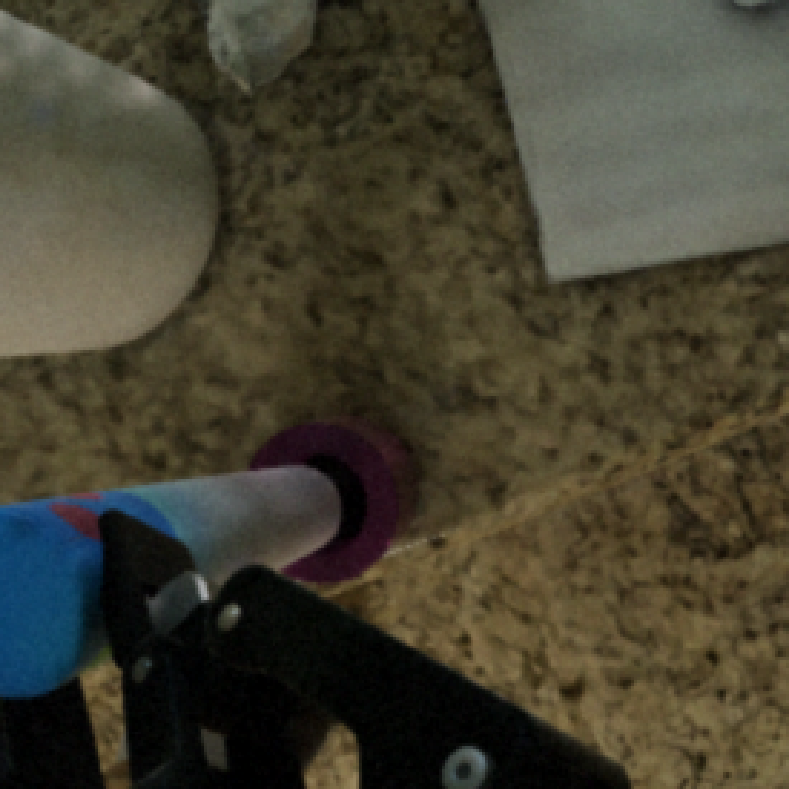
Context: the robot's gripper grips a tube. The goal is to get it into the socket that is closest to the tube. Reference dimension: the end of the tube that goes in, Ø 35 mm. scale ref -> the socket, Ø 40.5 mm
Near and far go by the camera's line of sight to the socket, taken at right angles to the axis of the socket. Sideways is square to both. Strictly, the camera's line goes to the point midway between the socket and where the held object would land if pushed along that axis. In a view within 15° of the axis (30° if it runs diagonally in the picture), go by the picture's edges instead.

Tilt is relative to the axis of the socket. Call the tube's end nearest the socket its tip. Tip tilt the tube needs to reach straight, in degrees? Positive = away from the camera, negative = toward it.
-5.0°
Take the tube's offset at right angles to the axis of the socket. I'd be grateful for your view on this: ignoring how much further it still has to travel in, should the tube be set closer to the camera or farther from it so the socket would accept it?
closer
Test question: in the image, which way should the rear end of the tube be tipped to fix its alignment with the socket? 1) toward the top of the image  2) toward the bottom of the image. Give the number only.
2
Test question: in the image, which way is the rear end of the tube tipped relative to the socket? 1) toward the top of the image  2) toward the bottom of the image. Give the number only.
1
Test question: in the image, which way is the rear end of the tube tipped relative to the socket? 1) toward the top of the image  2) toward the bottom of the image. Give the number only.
1
